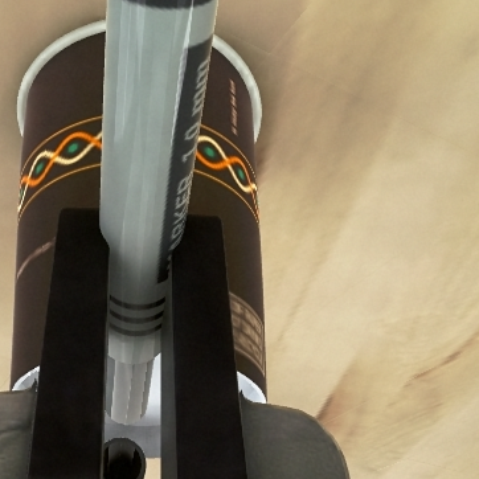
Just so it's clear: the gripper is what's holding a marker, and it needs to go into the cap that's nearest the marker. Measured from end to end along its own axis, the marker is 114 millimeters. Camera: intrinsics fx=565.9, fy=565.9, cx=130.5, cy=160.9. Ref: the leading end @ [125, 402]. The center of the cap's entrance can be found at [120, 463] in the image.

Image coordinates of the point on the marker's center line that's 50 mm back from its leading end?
[139, 243]

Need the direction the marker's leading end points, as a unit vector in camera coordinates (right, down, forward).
[-0.05, 0.75, 0.66]

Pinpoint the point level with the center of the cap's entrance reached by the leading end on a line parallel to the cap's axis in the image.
[118, 464]

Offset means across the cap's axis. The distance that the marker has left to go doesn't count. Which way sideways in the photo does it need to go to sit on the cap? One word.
right

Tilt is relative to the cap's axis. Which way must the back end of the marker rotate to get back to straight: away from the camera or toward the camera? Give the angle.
Toward the camera, 2°

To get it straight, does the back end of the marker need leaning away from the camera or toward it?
Toward the camera

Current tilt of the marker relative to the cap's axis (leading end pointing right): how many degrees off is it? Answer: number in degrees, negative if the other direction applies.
1

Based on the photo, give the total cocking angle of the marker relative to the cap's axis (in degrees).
2°
